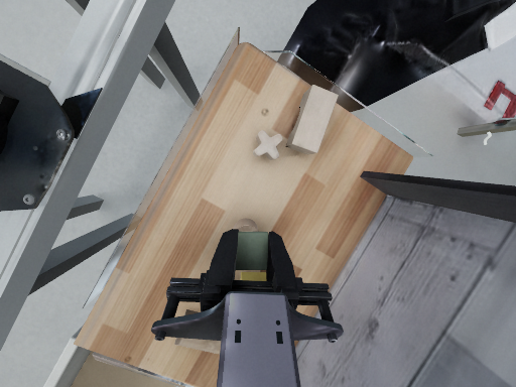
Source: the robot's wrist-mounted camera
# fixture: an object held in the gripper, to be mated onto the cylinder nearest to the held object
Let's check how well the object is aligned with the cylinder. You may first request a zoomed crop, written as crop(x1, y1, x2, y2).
crop(200, 200, 310, 310)
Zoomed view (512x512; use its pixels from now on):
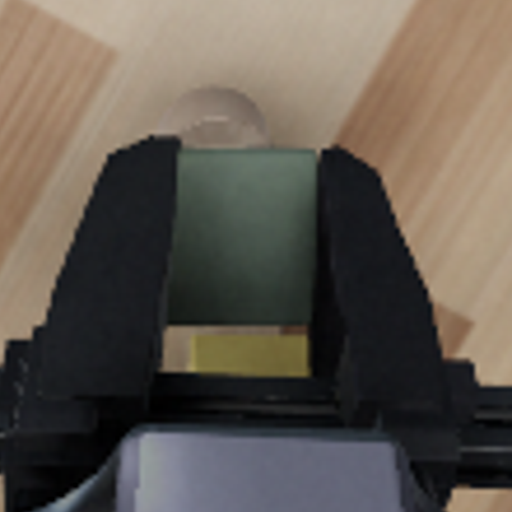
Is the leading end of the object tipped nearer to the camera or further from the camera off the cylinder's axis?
Further
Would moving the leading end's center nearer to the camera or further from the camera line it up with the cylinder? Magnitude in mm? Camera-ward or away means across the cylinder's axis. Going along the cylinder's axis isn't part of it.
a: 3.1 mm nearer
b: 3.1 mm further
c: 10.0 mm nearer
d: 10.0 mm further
b
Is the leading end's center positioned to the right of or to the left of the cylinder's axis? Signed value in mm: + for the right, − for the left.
0.9
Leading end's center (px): (228, 221)
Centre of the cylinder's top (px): (217, 180)
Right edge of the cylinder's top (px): (281, 169)
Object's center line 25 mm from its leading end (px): (236, 237)
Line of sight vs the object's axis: 6 degrees
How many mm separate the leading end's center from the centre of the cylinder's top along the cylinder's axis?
Can't tell exactly from this far: probably 20 to 43 mm. A closer look would settle it.
